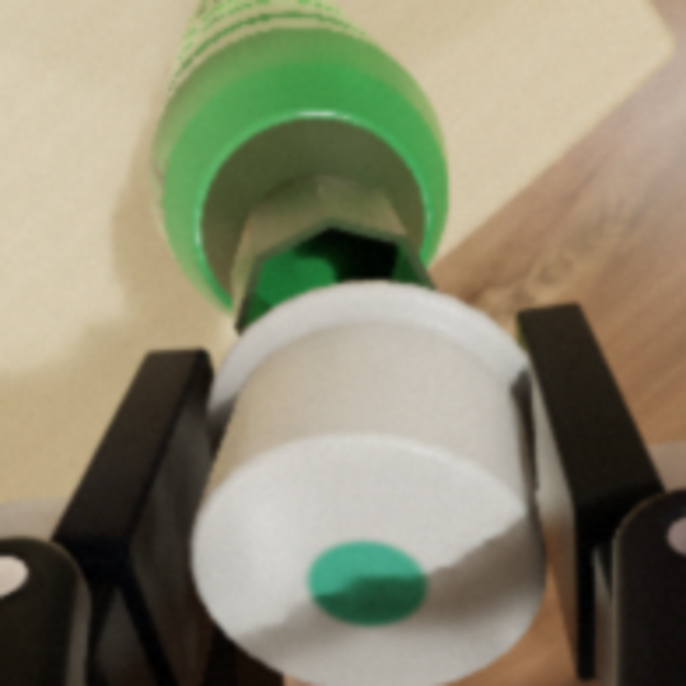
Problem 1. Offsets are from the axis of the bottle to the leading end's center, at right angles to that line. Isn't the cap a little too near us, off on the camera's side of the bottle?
Yes
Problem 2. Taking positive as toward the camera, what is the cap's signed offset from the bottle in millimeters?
+2 mm
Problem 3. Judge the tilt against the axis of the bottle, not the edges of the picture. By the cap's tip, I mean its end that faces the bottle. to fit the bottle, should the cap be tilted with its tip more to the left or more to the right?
left
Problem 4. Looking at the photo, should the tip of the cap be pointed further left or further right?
It should be pointed further left.
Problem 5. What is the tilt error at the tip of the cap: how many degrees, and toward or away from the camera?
4° away from the camera
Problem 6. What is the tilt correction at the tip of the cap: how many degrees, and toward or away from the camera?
4° toward the camera
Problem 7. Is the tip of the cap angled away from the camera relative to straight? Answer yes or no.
yes
